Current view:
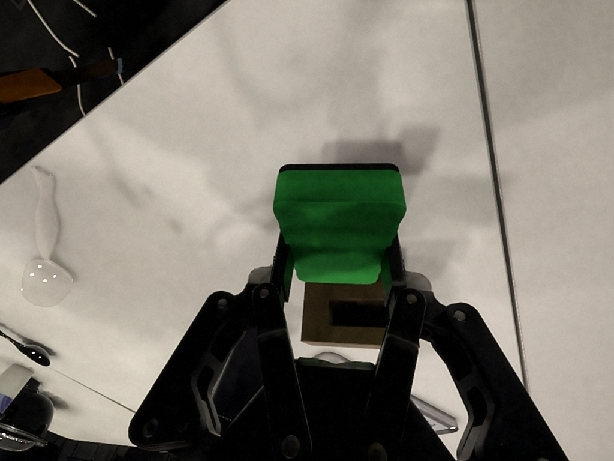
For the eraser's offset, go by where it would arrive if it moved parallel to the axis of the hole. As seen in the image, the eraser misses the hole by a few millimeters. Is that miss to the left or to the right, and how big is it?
To the left, 14.9 mm

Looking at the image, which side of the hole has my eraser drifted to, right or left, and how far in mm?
Left, 14.9 mm

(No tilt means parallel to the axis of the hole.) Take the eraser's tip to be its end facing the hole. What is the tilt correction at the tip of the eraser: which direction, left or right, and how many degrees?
Right, 8.9°

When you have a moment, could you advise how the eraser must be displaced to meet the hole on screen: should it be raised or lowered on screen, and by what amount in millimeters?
Lowered, 25.0 mm

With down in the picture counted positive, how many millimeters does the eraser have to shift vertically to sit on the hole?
25.0 mm
